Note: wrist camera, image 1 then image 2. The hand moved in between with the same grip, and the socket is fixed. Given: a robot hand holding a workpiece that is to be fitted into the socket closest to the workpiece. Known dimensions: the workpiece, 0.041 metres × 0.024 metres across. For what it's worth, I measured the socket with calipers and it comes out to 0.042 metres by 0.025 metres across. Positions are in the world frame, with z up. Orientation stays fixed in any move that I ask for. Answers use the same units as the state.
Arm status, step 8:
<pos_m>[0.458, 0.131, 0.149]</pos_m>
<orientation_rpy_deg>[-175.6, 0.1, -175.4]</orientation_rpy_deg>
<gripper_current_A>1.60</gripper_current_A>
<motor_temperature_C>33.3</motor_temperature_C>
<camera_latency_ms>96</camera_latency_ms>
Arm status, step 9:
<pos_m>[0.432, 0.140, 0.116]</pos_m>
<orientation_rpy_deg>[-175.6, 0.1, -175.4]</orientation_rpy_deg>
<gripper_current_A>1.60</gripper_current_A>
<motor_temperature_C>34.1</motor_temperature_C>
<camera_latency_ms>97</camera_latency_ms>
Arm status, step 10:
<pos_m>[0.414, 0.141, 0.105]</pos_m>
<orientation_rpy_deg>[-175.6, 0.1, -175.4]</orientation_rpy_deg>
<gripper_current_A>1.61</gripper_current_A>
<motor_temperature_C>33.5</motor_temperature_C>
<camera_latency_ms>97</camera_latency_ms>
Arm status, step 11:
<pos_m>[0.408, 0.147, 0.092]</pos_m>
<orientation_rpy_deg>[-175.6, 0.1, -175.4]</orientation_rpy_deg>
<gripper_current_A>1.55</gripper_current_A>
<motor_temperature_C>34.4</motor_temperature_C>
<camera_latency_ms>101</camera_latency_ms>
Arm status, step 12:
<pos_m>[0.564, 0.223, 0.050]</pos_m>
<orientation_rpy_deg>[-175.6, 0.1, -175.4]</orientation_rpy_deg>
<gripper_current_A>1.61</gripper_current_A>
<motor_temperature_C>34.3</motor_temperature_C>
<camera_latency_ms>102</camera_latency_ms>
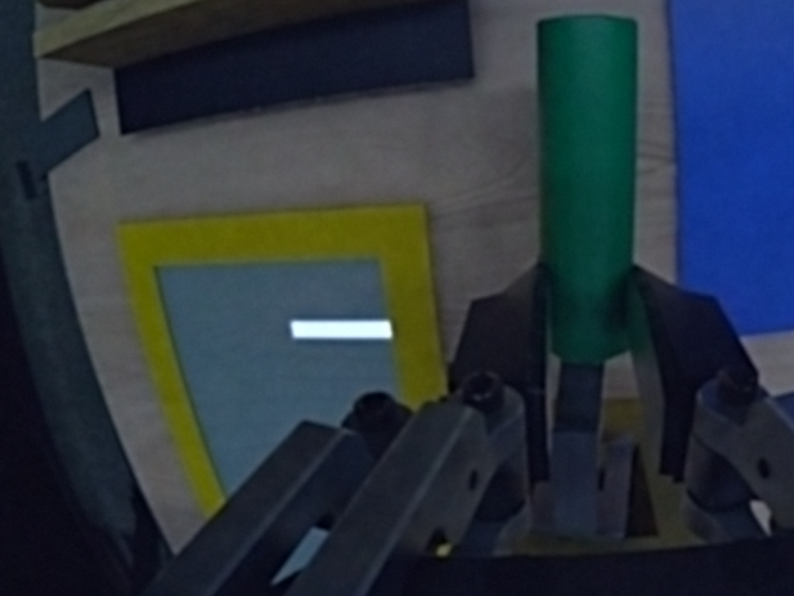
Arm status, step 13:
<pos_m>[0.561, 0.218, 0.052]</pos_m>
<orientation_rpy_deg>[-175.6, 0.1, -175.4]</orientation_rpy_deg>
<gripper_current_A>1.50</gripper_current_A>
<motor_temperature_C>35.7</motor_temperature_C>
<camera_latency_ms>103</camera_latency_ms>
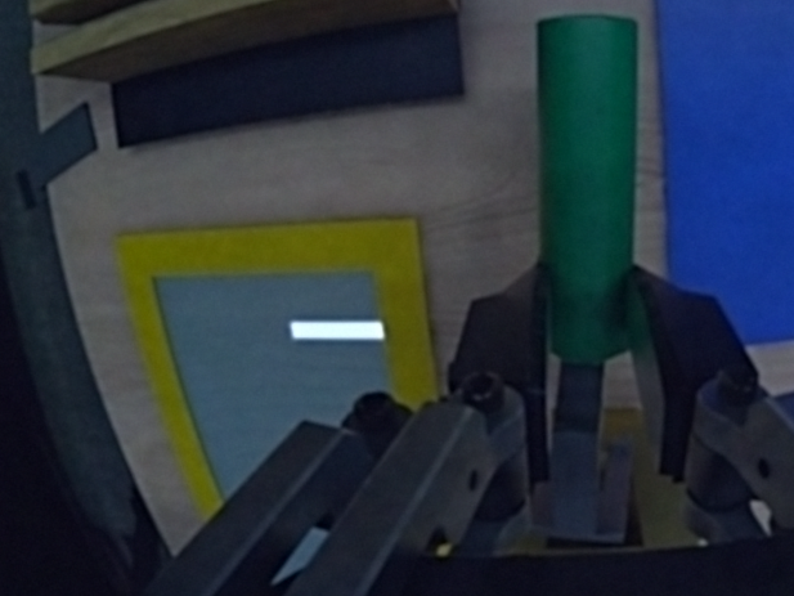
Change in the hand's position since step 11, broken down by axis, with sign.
[0.153, 0.071, -0.040]
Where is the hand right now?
[0.561, 0.218, 0.052]
